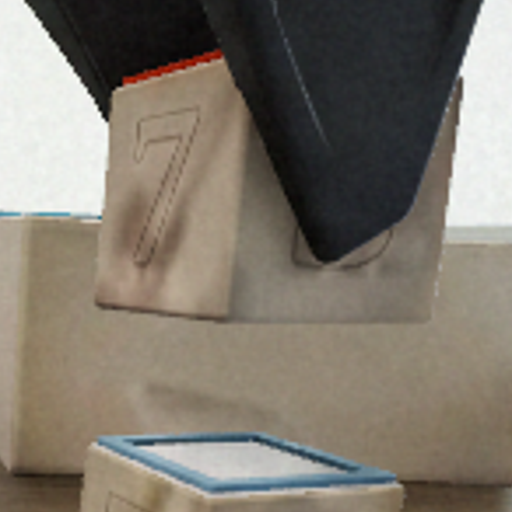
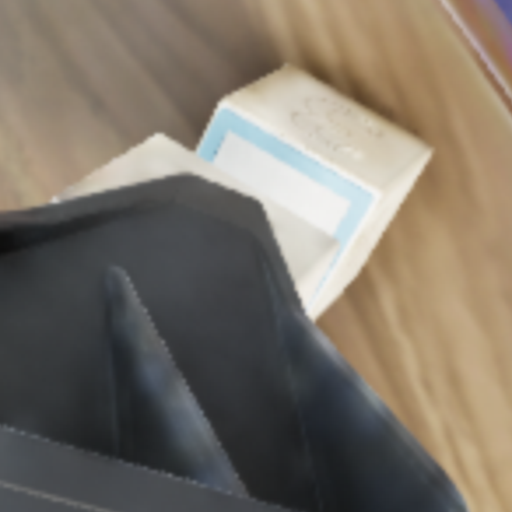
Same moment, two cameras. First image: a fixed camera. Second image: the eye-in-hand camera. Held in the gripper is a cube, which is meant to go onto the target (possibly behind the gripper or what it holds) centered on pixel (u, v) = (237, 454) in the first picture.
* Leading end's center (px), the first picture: [253, 315]
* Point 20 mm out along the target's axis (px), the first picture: [252, 298]
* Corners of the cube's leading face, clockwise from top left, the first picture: [89, 308], [275, 308], [438, 323], [223, 324]
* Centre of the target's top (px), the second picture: [256, 224]
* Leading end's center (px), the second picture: [210, 265]
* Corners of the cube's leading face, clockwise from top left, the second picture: [157, 128], [344, 240], [259, 393], [90, 289]
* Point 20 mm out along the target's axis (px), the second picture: [205, 273]
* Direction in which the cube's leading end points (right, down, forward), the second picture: [0.39, -0.44, 0.81]
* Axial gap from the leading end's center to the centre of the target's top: 17.9 mm
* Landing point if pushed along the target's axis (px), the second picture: [256, 223]
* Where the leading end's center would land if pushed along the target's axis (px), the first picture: [240, 454]
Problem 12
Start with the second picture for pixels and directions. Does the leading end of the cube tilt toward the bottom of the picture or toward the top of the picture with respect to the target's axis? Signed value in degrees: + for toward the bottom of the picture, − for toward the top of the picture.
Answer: -1
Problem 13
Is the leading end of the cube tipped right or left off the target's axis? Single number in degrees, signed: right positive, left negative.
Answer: 0
